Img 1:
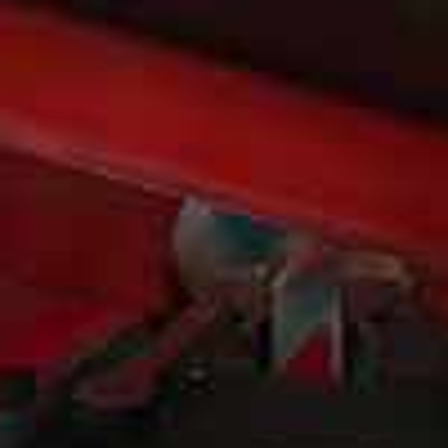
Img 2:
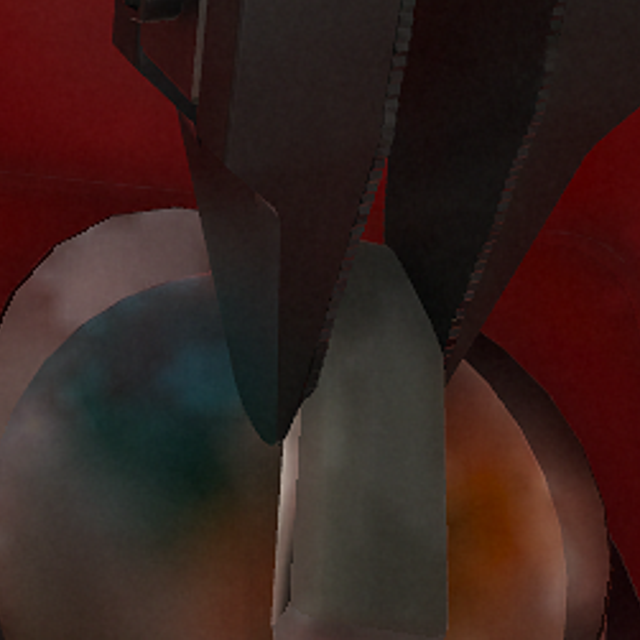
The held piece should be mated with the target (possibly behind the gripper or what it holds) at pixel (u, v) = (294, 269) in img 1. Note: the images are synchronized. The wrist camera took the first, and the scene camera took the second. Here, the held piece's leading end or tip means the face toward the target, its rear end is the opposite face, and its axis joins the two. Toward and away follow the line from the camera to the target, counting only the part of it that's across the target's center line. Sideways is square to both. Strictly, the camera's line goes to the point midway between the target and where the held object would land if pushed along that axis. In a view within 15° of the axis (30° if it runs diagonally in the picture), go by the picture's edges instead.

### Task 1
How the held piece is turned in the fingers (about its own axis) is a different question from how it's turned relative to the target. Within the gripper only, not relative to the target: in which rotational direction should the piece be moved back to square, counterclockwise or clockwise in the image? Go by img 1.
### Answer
Counterclockwise
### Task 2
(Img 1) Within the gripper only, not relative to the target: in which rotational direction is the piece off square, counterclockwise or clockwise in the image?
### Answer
Clockwise
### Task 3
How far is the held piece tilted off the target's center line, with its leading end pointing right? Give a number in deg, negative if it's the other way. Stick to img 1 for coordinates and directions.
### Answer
1
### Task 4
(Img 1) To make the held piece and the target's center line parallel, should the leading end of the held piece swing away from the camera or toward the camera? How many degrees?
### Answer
Away, 1°
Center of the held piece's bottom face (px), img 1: (293, 294)
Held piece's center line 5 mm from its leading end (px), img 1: (293, 308)
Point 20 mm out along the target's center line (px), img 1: (293, 326)
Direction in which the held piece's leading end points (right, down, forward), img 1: [0.05, -0.51, 0.86]
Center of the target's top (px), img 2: (317, 502)
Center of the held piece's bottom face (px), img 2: (347, 461)
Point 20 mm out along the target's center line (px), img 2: (390, 394)
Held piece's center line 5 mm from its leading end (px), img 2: (365, 435)
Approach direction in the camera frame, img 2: [-0.31, 0.64, 0.70]
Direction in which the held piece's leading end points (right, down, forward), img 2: [-0.30, 0.63, 0.72]
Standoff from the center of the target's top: 9 mm
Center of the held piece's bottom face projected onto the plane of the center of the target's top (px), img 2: (317, 505)
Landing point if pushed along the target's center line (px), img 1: (293, 270)
